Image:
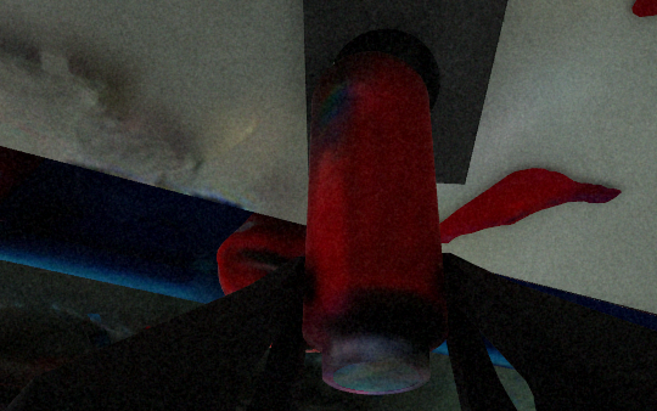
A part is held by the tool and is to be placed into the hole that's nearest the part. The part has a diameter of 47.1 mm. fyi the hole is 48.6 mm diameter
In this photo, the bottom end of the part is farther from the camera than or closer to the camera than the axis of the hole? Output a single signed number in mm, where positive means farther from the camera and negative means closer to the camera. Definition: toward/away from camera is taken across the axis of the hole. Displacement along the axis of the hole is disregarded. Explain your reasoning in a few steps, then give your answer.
Leading end at [370, 101], hole at [384, 87]
Gap along the axis ≈ 14.0 mm
Pushed straight in, it lands at [370, 89]
Its miss has a component of 1.0 px farther from the camera
Scale that way ≈ 2.21 px/mm
Offset = 1.0 / 2.21 = 0.5 mm
Answer: +0.5
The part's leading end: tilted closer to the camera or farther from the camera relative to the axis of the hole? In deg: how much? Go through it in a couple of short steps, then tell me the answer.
If it were straight, the part would be seen about 22° from end-on
It's seen about 35° from end-on
Its back end leans 35 - 22 = 13° farther from the camera, so its leading end points closer to the camera
Answer: Closer, 13°
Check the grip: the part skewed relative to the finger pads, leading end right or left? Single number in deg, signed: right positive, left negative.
+1
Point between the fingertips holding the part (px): [373, 274]
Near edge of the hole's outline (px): [382, 28]
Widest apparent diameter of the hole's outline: 112 px
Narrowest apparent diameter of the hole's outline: 107 px
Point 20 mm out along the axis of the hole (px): [385, 105]
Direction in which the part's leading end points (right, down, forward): [0.01, -0.74, 0.67]
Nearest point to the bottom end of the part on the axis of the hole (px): [385, 99]
